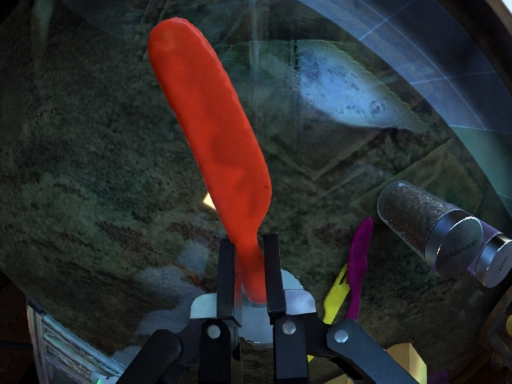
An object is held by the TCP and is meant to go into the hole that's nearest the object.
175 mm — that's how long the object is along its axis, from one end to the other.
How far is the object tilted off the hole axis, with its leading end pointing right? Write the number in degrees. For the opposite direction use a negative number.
-1.4
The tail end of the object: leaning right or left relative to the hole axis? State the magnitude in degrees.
Right, 1.4°
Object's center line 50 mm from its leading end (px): x=255, y=274
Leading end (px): x=263, y=302
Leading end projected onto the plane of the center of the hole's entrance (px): x=264, y=304
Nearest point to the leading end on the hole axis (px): x=263, y=301
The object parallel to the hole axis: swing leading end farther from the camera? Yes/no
Yes
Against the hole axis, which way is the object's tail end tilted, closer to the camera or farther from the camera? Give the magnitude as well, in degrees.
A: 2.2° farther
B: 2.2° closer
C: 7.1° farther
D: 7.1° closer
A
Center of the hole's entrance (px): x=264, y=302
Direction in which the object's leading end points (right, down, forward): [0.13, 0.70, 0.71]
